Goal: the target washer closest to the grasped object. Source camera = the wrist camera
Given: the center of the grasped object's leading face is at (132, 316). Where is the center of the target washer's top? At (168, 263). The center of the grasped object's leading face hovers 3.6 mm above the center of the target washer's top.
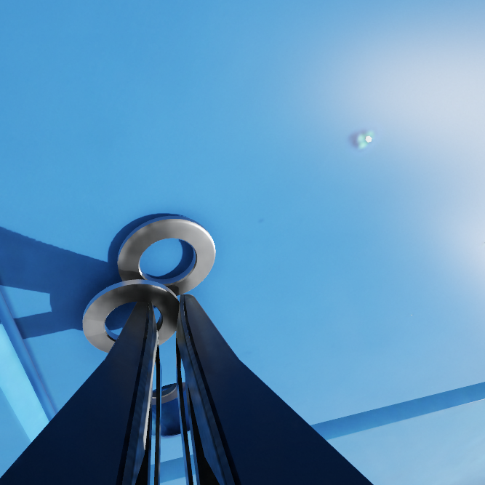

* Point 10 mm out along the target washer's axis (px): (176, 286)
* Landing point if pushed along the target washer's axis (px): (131, 307)
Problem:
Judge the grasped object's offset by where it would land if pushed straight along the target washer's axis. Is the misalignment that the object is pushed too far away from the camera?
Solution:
Yes
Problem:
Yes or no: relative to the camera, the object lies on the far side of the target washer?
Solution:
Yes
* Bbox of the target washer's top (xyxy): [118, 220, 216, 300]
